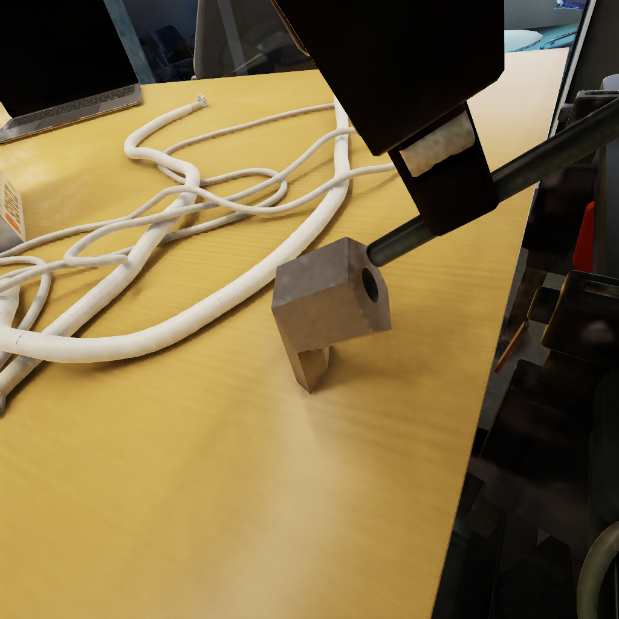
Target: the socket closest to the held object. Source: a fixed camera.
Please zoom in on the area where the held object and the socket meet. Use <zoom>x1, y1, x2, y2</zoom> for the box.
<zoom>320, 210, 460, 350</zoom>
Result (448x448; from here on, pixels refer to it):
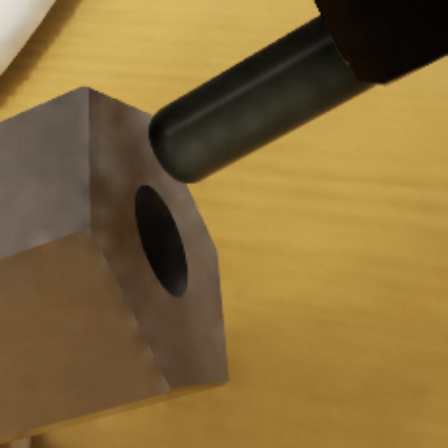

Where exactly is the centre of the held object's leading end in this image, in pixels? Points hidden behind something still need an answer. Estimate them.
(160, 156)

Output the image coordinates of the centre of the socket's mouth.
(162, 240)

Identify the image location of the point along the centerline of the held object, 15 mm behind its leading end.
(274, 92)

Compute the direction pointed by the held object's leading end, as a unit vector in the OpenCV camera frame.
[-0.79, 0.43, 0.44]

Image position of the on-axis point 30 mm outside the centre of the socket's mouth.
(411, 154)

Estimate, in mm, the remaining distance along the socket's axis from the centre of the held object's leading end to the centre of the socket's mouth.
4 mm

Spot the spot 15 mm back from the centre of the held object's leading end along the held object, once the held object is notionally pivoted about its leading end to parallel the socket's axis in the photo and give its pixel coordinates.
(280, 110)

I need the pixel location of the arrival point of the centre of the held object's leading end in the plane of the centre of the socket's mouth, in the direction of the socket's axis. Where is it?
(134, 166)

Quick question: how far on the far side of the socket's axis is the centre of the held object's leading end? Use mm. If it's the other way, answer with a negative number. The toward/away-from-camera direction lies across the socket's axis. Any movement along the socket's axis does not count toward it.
0

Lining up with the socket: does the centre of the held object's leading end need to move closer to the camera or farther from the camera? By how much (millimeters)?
0 mm

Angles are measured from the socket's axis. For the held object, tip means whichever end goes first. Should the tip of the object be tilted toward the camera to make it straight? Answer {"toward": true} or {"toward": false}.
{"toward": false}

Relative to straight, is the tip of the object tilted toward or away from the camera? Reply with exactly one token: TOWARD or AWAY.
TOWARD
